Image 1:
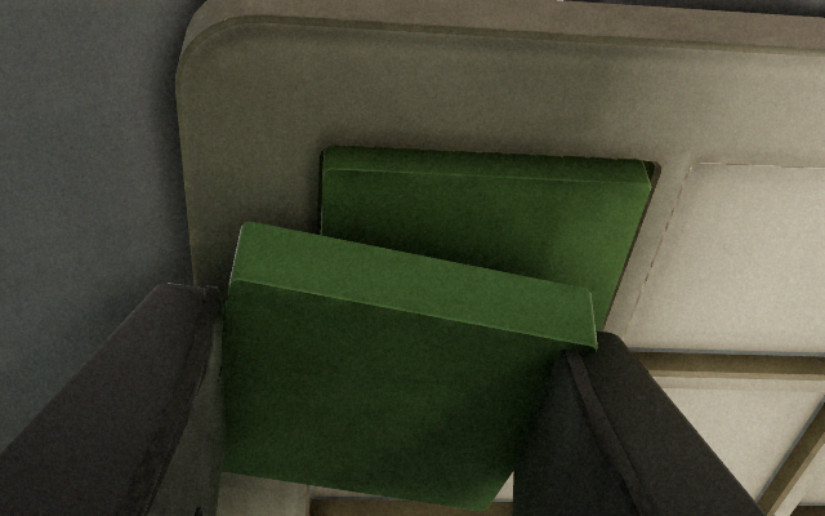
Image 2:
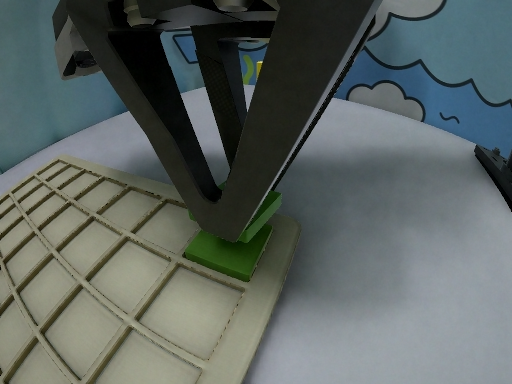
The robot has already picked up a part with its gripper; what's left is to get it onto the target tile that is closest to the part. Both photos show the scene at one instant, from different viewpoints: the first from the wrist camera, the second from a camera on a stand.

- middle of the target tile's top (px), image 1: [468, 292]
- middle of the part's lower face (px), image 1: [381, 356]
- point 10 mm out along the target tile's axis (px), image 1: [479, 387]
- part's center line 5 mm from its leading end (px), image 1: [378, 410]
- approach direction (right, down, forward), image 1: [-0.04, -0.70, 0.71]
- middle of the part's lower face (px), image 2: [236, 212]
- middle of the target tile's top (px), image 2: [230, 238]
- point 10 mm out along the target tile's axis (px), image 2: [228, 218]
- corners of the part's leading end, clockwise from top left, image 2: [189, 219], [229, 189], [281, 204], [247, 244]
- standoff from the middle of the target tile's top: 6.7 mm
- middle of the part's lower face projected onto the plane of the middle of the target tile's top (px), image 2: [237, 225]
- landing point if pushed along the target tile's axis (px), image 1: [380, 294]
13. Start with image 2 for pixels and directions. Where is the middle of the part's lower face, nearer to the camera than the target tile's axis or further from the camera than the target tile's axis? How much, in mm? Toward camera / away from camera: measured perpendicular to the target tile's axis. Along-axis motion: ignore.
6.8 mm further
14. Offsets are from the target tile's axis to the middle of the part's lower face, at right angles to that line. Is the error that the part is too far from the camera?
Yes
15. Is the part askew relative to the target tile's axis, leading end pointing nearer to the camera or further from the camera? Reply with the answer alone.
nearer
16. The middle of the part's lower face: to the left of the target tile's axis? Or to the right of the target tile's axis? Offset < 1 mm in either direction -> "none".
right
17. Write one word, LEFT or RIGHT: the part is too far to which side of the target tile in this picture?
RIGHT
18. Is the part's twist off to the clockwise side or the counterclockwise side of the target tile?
clockwise
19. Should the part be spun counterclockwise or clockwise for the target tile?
Counterclockwise
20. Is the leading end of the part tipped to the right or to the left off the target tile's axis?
right
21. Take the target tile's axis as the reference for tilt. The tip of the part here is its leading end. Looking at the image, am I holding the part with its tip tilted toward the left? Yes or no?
No
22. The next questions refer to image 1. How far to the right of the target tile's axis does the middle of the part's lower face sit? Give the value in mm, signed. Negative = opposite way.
-7.4
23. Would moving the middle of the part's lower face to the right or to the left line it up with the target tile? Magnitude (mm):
7.4 mm right
